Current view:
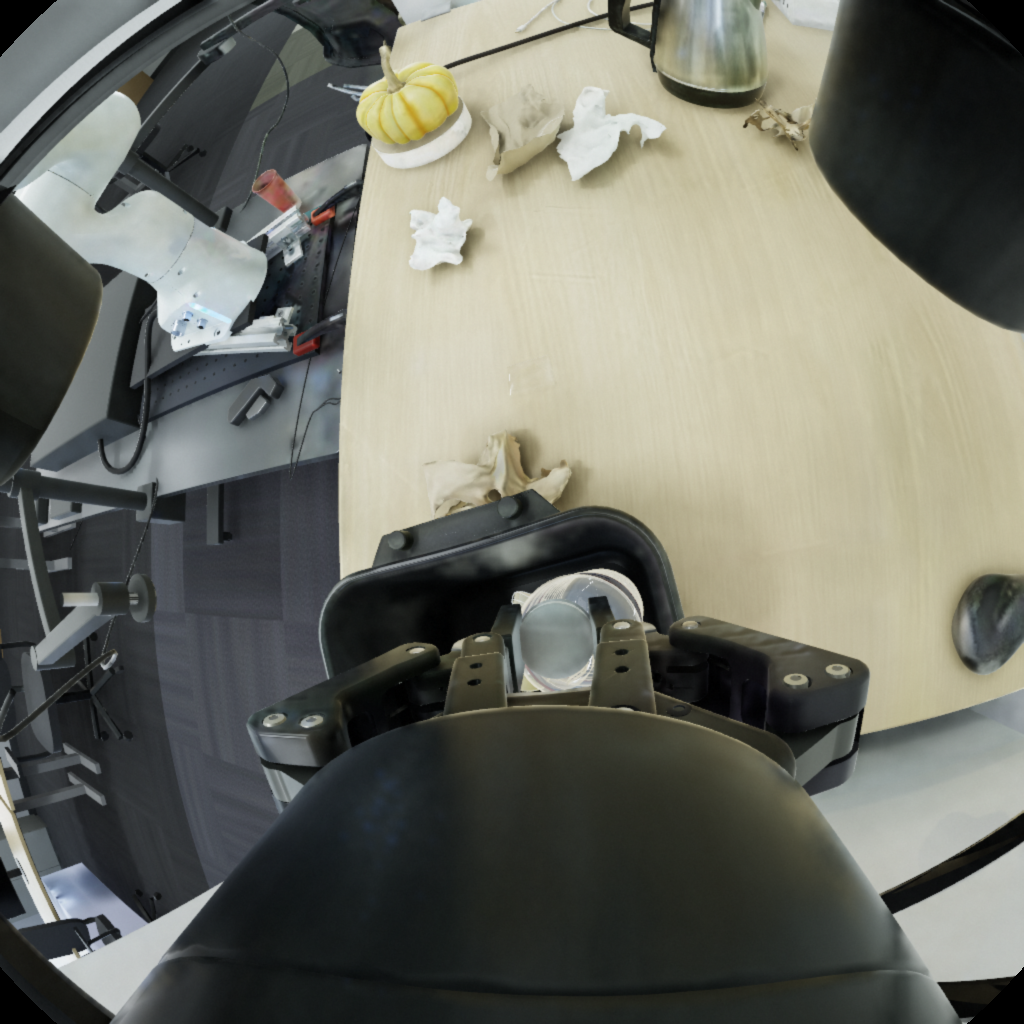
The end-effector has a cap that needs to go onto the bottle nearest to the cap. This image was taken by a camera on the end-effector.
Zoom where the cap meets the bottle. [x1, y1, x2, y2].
[480, 530, 660, 710]
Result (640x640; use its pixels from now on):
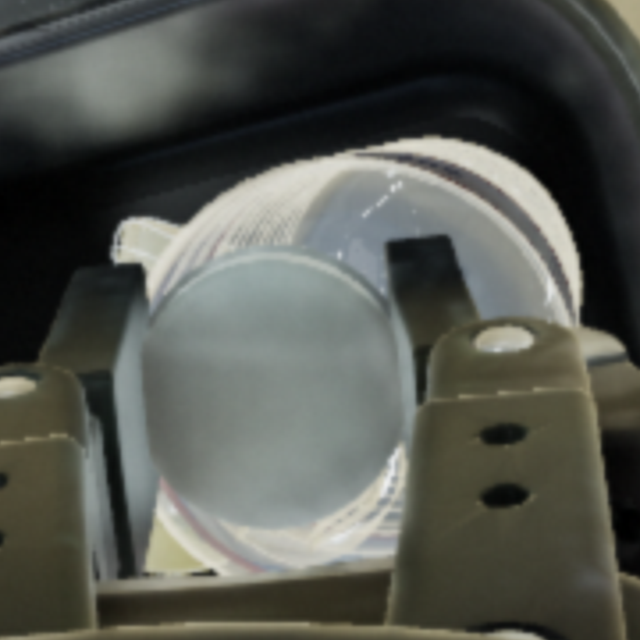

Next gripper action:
Tilt the cap's tail end 9 degrees left and 3 degrees down in the image, pivoting on its leading end. Shift the cap 10.3 mm down in the image. Then push it straight on.

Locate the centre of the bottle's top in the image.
(286, 459)

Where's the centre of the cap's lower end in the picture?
(273, 383)

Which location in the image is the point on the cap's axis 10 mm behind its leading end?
(270, 394)

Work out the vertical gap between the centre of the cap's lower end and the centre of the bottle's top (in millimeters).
9.7

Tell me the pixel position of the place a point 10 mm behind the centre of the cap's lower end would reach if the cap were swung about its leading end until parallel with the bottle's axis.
(254, 399)

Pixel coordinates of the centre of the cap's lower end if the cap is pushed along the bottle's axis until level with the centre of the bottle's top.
(289, 368)
